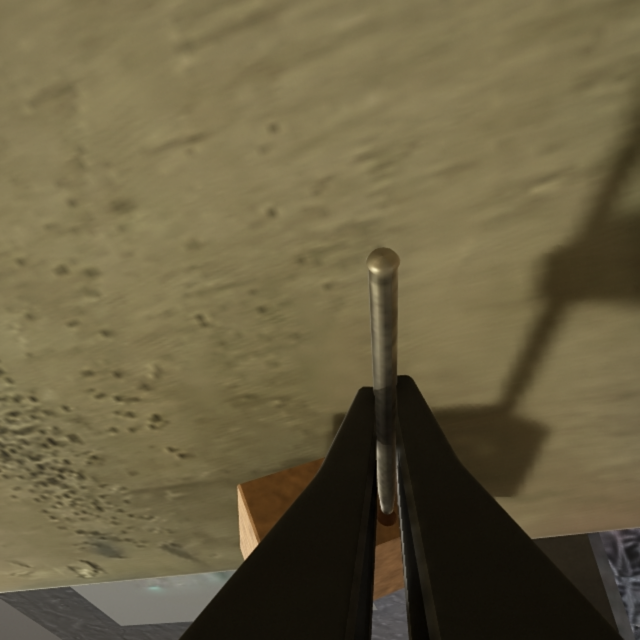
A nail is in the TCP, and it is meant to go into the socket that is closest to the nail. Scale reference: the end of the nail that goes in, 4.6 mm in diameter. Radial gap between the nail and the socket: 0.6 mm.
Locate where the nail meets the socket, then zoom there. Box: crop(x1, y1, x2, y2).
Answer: crop(320, 420, 460, 560)
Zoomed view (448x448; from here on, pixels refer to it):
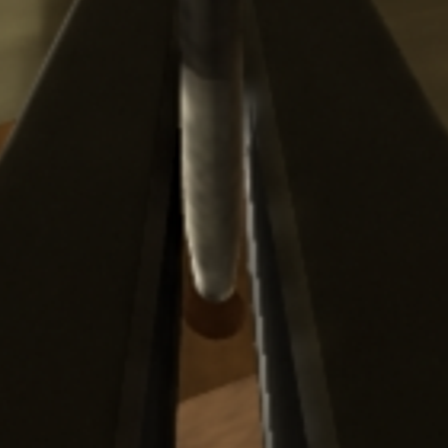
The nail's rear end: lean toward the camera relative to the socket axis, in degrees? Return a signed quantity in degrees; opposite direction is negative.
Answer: 11
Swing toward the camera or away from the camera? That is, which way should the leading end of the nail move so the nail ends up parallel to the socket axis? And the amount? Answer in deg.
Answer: Toward, 11°
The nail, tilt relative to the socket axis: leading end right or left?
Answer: Right
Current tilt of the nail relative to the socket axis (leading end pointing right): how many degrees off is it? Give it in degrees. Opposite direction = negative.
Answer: 6
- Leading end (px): (215, 284)
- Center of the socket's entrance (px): (213, 309)
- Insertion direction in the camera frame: [-0.07, 0.76, 0.65]
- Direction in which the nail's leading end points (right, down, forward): [0.10, 0.65, 0.75]
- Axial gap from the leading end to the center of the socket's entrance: 4.0 mm
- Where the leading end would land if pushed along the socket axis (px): (208, 308)
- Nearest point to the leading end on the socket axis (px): (220, 285)
